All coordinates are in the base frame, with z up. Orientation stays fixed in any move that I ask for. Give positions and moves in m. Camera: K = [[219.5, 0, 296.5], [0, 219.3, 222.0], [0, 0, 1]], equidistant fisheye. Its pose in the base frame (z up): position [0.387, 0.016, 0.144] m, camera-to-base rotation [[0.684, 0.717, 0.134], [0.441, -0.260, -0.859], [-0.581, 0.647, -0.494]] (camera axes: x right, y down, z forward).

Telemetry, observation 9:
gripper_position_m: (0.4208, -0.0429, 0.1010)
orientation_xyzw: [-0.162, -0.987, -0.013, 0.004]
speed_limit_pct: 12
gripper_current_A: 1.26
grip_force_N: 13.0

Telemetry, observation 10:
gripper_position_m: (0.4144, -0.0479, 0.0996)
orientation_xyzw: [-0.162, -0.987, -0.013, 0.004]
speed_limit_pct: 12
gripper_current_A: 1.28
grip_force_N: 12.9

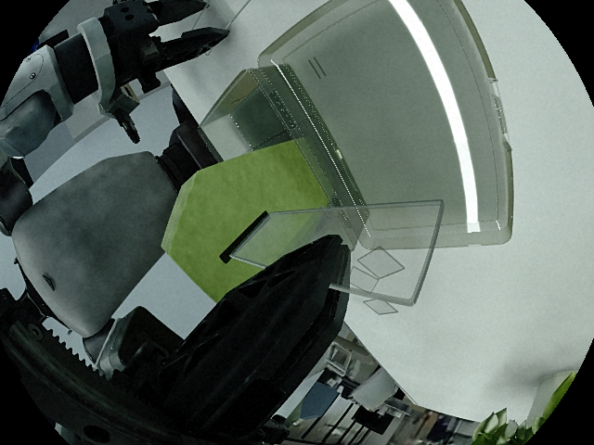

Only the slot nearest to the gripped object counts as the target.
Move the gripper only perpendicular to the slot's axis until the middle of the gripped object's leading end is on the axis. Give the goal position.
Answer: (0.4143, -0.0479, 0.1021)
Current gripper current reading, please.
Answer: 1.28 A
